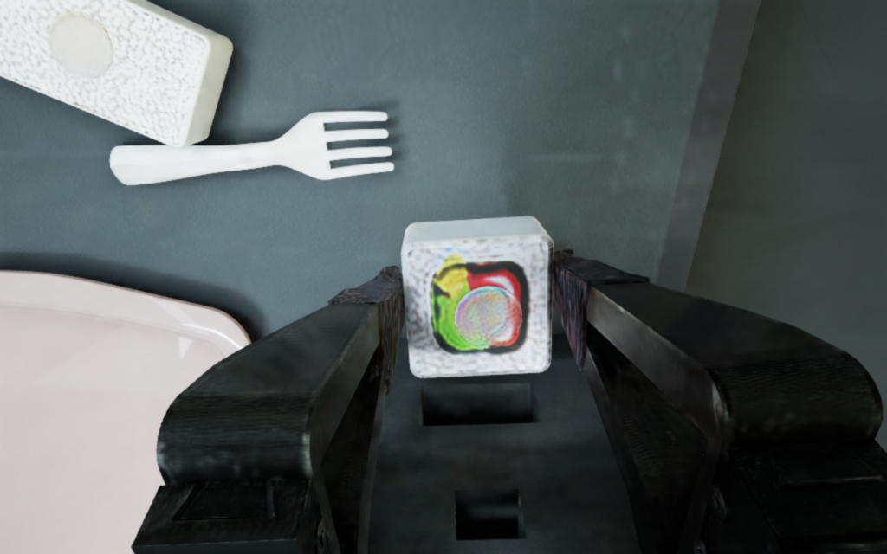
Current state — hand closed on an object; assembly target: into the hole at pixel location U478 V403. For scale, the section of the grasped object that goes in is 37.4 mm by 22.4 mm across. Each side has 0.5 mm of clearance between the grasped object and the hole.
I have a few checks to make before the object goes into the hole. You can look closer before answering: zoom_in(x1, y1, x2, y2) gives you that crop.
zoom_in(150, 84, 620, 554)
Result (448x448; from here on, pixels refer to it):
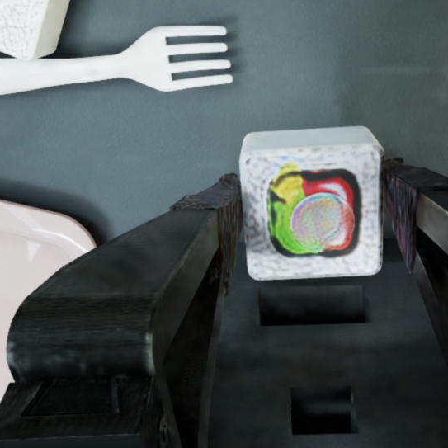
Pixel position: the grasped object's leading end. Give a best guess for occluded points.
(313, 263)
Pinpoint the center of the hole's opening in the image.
(313, 304)
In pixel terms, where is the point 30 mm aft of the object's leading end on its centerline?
(310, 165)
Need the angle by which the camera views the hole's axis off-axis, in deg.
57°
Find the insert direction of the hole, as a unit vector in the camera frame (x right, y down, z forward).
[0.03, 0.93, 0.36]
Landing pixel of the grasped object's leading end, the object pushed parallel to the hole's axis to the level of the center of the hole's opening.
(313, 337)
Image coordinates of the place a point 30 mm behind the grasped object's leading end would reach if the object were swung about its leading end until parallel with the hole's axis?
(311, 166)
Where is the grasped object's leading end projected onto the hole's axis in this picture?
(312, 235)
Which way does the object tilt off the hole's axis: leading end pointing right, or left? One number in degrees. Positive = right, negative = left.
1
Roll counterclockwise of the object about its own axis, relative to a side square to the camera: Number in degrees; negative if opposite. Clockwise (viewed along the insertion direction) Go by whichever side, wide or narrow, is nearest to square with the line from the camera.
3
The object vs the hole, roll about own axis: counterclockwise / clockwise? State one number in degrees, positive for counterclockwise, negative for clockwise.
1
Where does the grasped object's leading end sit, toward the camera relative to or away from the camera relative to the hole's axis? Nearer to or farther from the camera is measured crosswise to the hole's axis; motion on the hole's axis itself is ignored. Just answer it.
toward
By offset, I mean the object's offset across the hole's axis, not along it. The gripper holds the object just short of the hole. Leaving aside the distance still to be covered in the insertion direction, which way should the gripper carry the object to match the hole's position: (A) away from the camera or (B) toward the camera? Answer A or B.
A
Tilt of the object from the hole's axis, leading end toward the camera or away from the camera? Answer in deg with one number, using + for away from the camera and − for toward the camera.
-3
